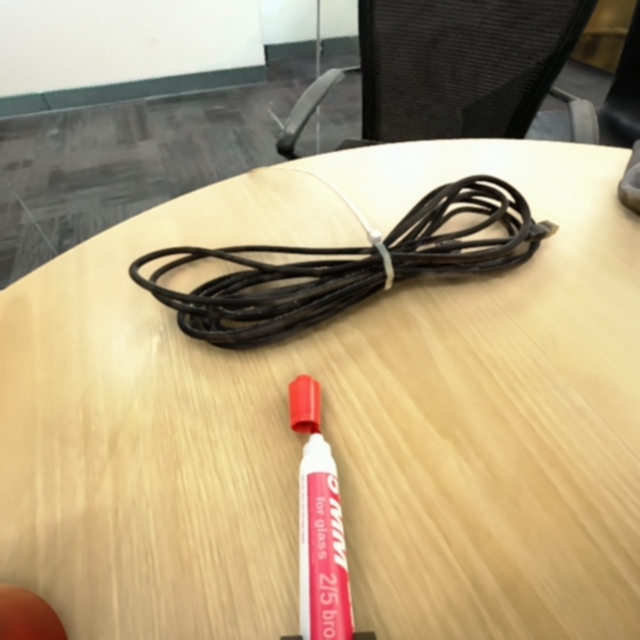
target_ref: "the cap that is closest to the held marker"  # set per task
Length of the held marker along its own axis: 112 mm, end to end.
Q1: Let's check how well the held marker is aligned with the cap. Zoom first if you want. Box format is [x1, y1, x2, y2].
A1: [280, 380, 380, 480]
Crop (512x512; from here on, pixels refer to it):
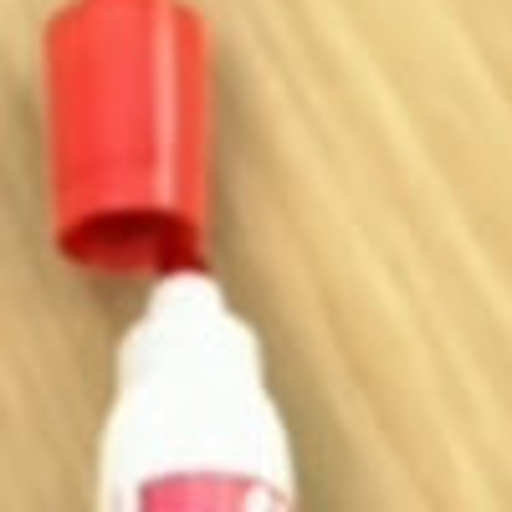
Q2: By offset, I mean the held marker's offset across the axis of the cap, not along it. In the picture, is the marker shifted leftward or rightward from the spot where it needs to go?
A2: It's shifted rightward.
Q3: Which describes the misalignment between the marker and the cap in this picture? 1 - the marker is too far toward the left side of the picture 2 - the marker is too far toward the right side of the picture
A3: 2
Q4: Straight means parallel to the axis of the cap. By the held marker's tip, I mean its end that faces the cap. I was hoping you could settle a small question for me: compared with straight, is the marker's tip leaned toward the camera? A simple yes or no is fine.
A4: No
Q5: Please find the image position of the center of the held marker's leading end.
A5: (175, 241)
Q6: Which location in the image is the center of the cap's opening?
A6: (127, 240)
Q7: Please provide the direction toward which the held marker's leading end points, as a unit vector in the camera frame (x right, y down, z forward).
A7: [-0.05, -0.54, 0.84]
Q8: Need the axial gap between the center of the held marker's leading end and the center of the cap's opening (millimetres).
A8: 2
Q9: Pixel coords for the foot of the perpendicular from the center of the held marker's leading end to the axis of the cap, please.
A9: (128, 258)
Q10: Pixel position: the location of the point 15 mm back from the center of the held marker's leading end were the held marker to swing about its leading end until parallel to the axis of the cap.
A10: (181, 393)
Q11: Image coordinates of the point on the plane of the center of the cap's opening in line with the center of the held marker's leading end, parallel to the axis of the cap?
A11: (174, 223)
